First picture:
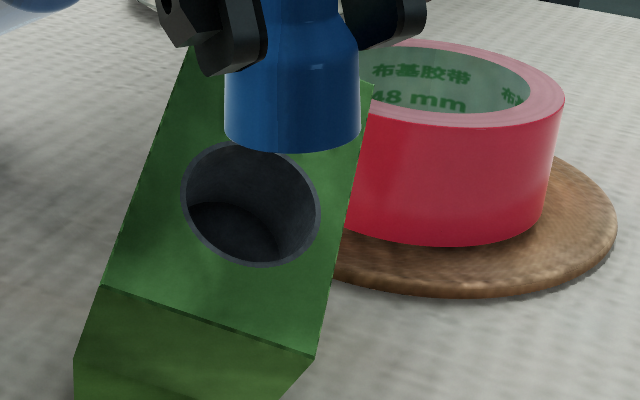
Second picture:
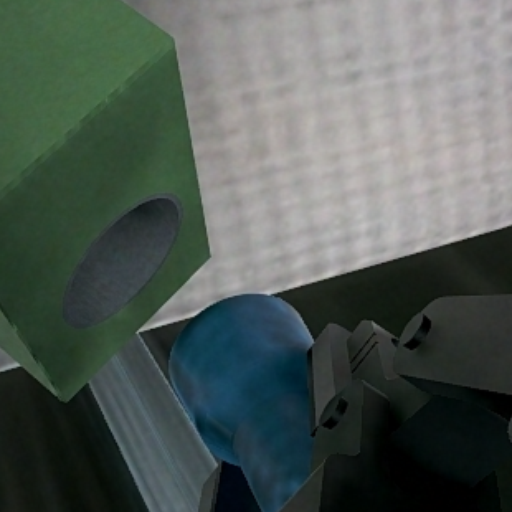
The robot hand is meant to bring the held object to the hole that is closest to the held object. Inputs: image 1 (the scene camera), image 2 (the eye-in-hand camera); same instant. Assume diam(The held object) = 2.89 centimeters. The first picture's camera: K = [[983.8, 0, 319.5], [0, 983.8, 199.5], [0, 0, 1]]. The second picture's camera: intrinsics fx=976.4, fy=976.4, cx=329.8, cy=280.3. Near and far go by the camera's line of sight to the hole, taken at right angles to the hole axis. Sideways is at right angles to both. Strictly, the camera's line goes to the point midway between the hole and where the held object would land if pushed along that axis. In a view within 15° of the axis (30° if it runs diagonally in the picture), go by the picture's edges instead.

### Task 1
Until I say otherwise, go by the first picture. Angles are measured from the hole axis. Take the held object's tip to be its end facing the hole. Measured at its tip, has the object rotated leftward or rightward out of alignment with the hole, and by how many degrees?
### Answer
Rightward, 28°

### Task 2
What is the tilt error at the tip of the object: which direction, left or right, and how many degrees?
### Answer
Right, 28°

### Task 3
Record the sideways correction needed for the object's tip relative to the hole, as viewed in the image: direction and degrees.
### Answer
Left, 28°

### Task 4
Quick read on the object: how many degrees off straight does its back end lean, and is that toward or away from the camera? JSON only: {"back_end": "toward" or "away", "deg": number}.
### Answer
{"back_end": "away", "deg": 27}

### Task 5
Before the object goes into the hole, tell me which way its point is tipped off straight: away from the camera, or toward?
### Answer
Toward

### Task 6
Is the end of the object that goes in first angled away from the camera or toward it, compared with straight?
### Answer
toward
